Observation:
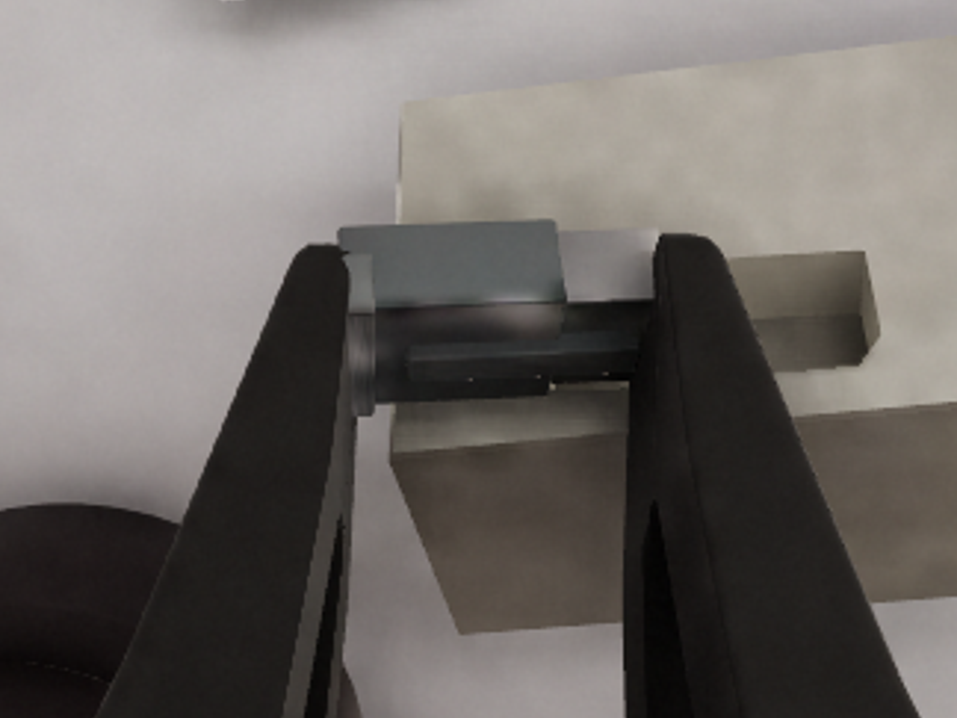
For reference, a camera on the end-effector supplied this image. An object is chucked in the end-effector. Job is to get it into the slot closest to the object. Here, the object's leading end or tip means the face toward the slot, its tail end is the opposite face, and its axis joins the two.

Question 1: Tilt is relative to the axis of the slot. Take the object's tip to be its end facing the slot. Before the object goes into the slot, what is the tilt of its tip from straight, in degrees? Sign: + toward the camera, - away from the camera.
-5°

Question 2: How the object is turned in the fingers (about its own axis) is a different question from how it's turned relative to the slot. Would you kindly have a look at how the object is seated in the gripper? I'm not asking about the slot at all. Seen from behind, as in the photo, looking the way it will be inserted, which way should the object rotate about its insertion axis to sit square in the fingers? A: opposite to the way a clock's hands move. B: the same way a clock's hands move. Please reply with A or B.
B

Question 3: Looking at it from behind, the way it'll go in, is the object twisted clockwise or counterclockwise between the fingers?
counterclockwise

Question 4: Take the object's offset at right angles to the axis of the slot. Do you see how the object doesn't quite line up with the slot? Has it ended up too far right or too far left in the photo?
It's ended up too far left.

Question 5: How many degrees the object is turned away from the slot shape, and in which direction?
4° counterclockwise

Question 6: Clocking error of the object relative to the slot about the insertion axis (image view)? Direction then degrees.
CCW 4 deg

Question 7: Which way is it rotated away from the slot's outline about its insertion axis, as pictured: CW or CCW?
CCW

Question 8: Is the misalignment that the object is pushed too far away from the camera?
No

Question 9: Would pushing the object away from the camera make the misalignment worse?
No

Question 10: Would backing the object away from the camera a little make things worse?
No

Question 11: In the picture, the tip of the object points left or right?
left

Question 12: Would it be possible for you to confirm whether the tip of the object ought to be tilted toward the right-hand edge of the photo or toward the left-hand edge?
It ought to be tilted toward the right-hand edge.

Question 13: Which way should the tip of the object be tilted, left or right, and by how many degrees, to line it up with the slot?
Right, 12 degrees
